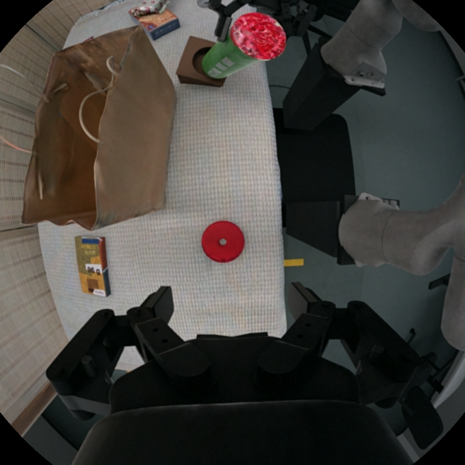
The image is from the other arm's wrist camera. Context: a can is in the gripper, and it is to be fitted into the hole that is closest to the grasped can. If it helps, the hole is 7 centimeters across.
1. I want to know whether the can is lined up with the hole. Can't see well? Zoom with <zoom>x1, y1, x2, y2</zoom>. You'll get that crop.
<zoom>160, 0, 280, 120</zoom>
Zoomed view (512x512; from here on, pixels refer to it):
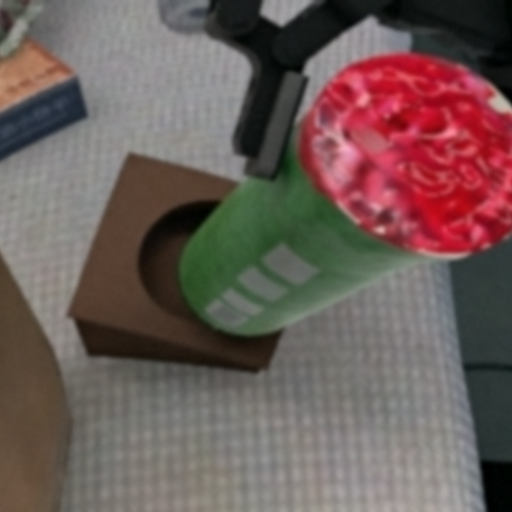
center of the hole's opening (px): (208, 261)
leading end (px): (245, 276)
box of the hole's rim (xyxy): [137, 200, 277, 322]
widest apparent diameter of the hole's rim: 141 px
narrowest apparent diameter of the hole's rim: 123 px
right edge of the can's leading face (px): (311, 277)
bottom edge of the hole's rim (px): (209, 324)
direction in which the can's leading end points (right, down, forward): [-0.31, -0.55, 0.78]
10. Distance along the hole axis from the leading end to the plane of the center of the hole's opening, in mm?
Unclear when looking along the axis: probably 0 to 46 mm. A side view would help.
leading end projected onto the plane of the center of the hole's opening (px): (242, 277)
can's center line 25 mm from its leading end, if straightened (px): (250, 272)
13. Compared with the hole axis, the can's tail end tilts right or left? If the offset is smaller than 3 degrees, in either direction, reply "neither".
right
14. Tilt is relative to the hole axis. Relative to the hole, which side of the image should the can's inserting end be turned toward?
Right
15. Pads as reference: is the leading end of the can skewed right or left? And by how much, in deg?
1 degree right
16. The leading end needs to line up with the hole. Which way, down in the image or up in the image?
up
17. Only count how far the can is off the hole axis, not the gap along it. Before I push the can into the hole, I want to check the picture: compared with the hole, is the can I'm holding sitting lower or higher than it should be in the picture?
lower
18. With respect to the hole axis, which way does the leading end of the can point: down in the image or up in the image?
down
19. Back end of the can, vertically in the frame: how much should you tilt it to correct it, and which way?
7°, down
